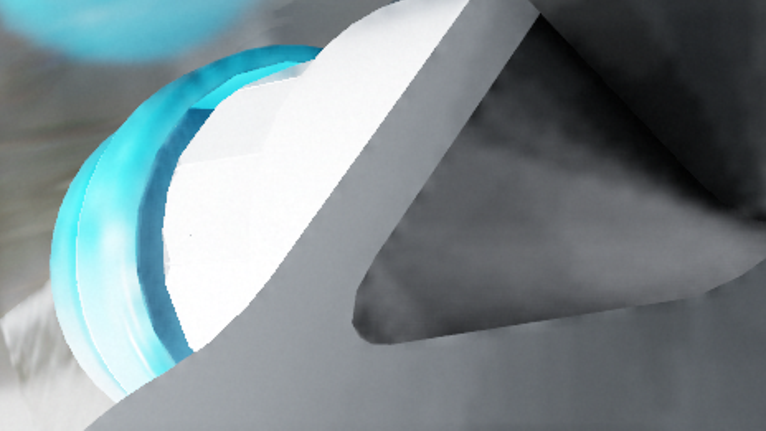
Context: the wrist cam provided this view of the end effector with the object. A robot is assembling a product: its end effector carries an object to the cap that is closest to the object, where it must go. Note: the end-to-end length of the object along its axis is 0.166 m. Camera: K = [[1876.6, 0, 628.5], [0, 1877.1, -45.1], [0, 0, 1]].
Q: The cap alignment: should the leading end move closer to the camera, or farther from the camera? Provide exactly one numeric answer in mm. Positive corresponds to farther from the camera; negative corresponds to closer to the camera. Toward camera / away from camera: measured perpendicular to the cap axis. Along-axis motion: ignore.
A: -0.3

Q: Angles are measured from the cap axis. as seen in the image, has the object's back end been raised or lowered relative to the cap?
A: it's been lowered.

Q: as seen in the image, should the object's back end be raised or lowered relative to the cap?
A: it should be raised.

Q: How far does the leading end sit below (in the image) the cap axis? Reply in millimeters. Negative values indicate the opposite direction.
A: -0.2
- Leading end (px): [326, 238]
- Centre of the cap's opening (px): [311, 243]
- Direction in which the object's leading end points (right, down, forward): [-0.60, 0.15, 0.79]
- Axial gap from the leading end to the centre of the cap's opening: 2.5 mm
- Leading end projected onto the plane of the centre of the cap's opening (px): [314, 240]
